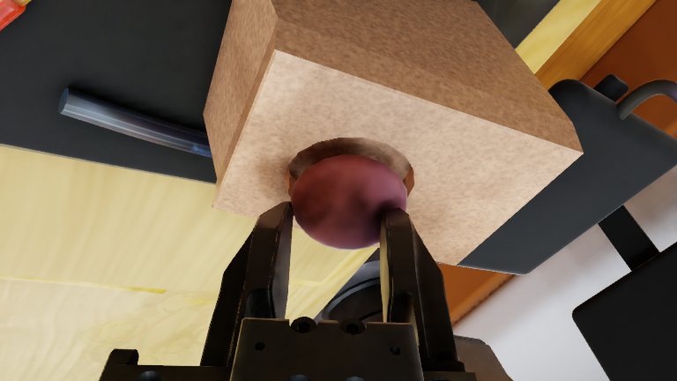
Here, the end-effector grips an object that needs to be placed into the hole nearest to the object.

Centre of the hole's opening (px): (349, 182)
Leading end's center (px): (349, 196)
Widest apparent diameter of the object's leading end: 112 px
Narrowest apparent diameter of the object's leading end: 82 px
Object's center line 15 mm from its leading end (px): (349, 228)
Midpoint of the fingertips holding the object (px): (335, 204)
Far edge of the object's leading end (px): (349, 235)
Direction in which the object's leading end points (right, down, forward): [0.01, -0.67, 0.74]
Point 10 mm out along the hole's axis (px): (349, 206)
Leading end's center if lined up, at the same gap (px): (349, 190)
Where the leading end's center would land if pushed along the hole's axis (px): (349, 188)
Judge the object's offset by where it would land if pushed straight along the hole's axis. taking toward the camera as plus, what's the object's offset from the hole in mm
-3.4 mm
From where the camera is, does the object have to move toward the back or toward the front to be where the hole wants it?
front
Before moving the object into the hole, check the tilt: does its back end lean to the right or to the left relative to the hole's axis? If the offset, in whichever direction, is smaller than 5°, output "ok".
ok
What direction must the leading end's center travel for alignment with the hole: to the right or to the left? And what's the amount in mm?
Right, 0.1 mm
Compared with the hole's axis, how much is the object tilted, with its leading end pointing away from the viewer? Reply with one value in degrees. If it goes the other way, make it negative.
9
